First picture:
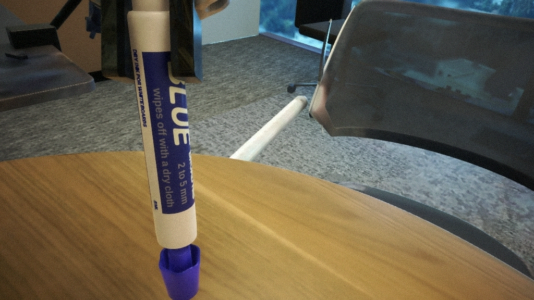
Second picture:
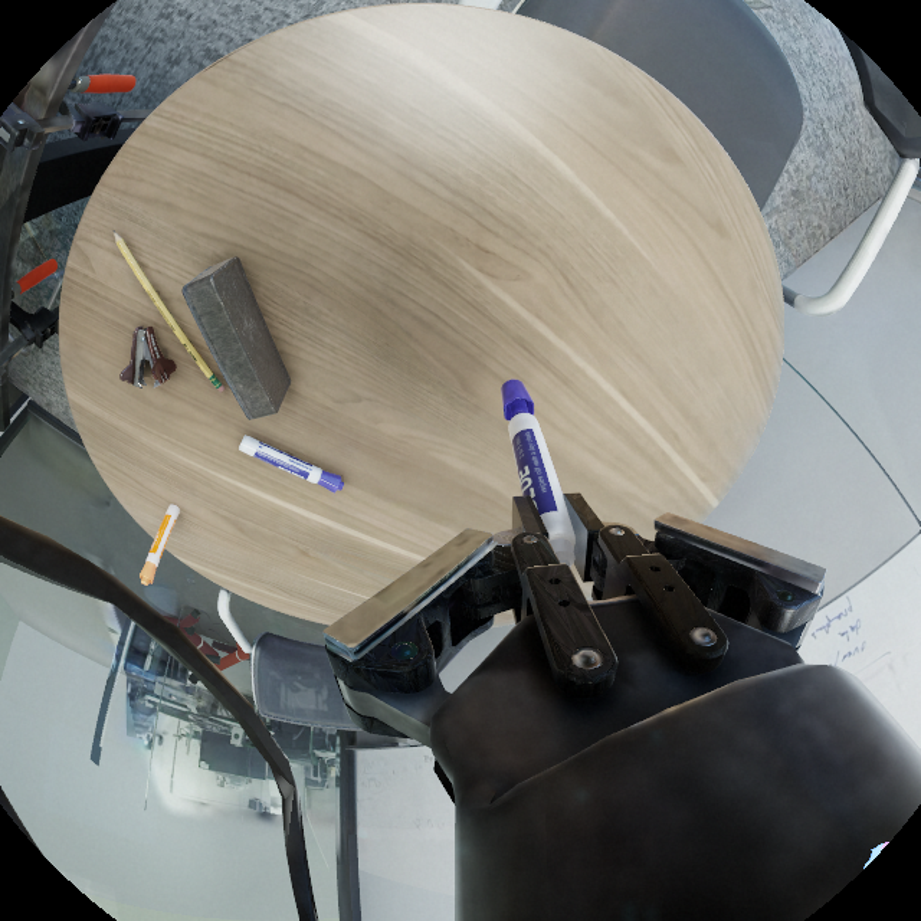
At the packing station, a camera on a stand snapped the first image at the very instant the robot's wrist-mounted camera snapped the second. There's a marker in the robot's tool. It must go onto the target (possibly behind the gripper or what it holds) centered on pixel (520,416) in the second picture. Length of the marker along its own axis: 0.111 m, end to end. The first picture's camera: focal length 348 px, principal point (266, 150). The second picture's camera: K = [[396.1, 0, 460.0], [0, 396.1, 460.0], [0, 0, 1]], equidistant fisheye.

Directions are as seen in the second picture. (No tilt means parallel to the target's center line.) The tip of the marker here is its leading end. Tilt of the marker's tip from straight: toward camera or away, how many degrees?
Away, 9°
